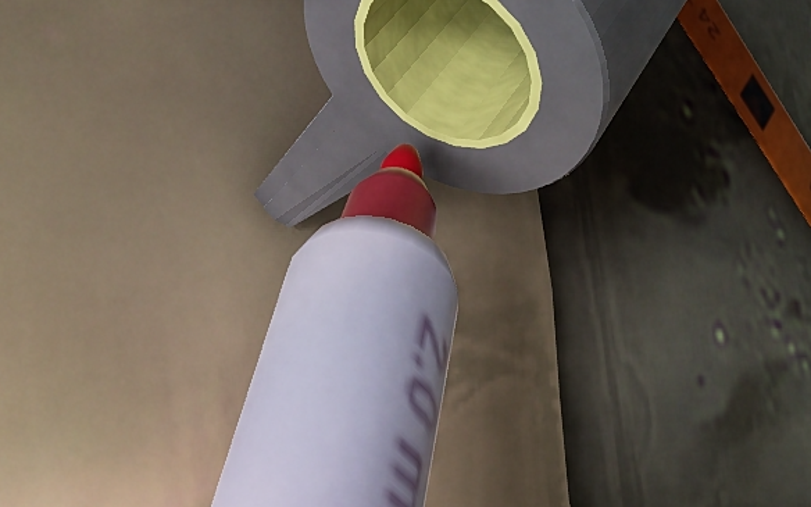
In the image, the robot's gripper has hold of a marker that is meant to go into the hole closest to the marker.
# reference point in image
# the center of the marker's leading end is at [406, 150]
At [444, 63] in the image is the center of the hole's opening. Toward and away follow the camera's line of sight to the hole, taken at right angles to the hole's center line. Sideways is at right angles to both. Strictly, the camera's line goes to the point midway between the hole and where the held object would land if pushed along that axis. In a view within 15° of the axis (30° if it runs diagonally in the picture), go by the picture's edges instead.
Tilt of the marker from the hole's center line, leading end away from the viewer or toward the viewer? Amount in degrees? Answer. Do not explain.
Away, 11°
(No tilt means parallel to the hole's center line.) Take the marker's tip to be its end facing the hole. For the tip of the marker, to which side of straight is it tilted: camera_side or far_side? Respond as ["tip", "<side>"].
["tip", "far_side"]
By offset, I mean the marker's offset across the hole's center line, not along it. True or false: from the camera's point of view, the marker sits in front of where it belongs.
False
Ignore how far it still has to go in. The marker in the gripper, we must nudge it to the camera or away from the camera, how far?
To the camera, 10 mm.
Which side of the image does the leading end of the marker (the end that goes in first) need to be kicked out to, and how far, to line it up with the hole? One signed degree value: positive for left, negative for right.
-16°
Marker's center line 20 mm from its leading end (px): [371, 293]
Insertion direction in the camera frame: [0.50, -0.67, 0.55]
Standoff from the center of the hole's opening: 3 mm
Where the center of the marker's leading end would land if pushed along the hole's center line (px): [421, 131]
